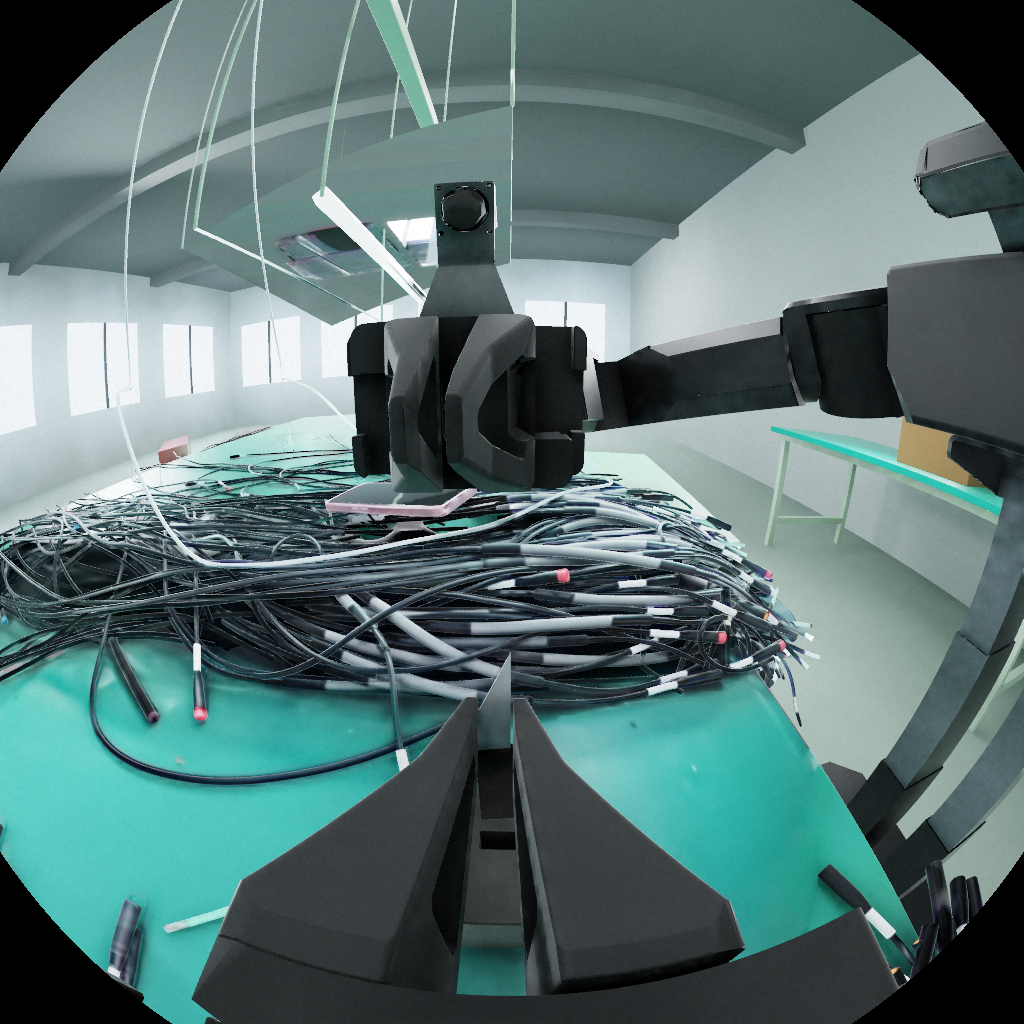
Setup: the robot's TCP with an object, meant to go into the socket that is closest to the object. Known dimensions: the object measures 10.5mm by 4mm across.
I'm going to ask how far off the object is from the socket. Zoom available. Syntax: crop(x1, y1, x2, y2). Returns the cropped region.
crop(420, 740, 580, 900)
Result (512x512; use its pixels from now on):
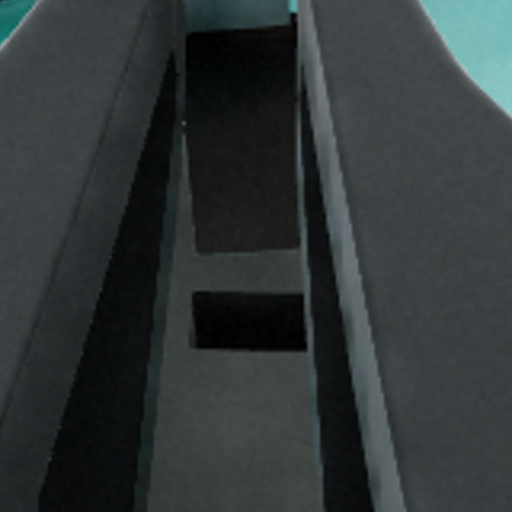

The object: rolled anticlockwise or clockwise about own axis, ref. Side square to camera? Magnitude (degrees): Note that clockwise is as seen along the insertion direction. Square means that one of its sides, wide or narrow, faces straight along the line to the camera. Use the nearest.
anticlockwise, 4°

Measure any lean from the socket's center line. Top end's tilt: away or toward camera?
away

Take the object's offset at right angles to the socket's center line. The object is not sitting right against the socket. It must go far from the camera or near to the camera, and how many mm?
Far from the camera, by 4 mm.

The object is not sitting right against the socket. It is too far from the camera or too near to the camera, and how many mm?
Too near to the camera, by 4 mm.

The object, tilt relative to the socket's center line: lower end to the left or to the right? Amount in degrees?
0°
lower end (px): (250, 241)
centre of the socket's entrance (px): (255, 321)
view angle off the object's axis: 33°
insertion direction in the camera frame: [-0.01, 0.95, 0.32]
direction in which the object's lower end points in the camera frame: [0.00, 0.96, 0.28]

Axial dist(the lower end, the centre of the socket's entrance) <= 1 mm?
no
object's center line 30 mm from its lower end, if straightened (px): (245, 62)
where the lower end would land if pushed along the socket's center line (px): (253, 351)
